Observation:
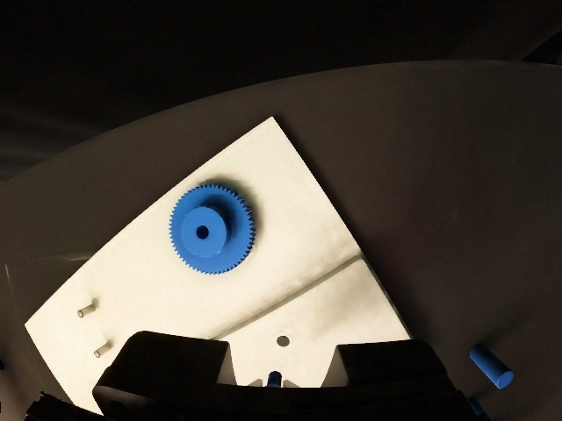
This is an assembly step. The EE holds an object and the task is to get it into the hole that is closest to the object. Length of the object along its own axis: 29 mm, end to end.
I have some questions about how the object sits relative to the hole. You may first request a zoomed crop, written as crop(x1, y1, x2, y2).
crop(220, 321, 320, 421)
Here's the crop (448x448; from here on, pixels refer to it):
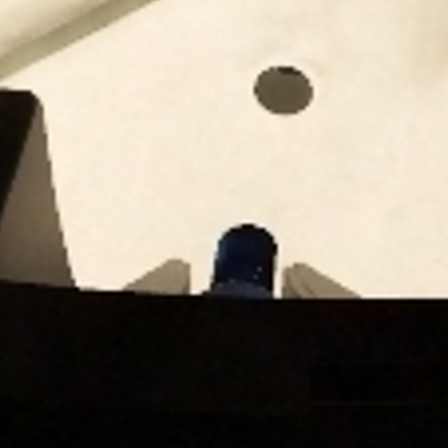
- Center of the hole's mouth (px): (283, 91)
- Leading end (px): (247, 247)
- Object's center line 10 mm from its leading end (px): (242, 282)
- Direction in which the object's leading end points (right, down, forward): [0.04, 0.08, 1.00]
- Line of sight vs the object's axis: 28.8°
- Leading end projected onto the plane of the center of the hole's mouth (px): (272, 145)

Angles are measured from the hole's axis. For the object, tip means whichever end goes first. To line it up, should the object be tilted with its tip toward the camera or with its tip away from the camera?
Tilt it 7.5° with its tip toward the camera.

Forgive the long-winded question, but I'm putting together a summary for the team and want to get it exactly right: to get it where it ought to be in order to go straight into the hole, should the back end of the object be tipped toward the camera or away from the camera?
Away

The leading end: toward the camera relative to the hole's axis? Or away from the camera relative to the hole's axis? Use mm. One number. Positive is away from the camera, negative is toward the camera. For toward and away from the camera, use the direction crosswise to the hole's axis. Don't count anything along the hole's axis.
10

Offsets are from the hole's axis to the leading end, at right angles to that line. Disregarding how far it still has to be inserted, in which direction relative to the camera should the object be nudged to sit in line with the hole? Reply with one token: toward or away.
toward
